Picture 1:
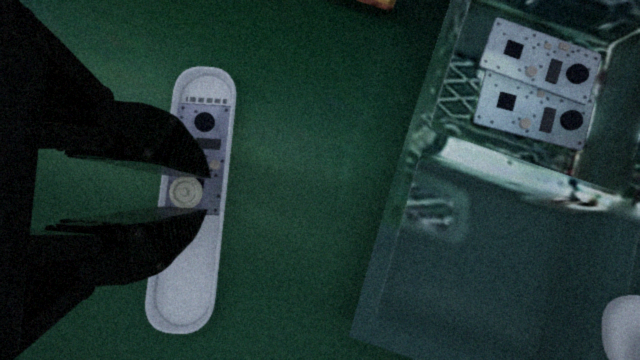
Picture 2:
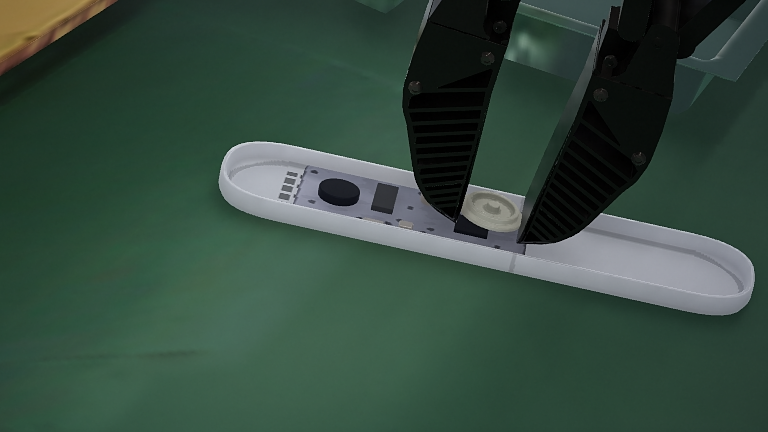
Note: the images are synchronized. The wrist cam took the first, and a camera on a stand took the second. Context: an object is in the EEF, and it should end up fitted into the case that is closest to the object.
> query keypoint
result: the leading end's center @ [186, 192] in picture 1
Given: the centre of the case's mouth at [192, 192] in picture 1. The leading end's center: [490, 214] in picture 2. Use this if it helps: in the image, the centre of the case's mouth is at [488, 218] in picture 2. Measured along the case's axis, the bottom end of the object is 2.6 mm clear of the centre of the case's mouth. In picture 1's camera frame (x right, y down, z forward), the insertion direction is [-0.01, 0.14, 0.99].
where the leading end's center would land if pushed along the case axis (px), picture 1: [188, 192]
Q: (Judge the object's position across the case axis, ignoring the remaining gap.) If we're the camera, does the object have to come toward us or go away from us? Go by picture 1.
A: toward us
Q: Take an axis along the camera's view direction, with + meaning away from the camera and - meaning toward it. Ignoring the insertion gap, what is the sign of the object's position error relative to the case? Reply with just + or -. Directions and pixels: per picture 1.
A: +
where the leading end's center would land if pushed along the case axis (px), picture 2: [488, 222]
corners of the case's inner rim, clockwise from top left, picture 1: [178, 68], [234, 71], [207, 331], [144, 327]
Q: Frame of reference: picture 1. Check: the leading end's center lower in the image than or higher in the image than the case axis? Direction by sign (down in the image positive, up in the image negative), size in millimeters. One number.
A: +0.6
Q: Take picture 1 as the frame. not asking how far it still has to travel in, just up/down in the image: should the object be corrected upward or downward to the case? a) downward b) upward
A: b
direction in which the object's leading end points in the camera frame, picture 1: [0.02, 0.05, 1.00]
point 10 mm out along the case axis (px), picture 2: [495, 187]
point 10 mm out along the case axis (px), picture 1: [184, 190]
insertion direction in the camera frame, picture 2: [-0.18, 0.87, 0.46]
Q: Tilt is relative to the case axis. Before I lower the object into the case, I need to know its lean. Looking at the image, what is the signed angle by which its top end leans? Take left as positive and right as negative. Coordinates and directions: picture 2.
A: -5.5°
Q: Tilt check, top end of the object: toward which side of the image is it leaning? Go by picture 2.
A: Right
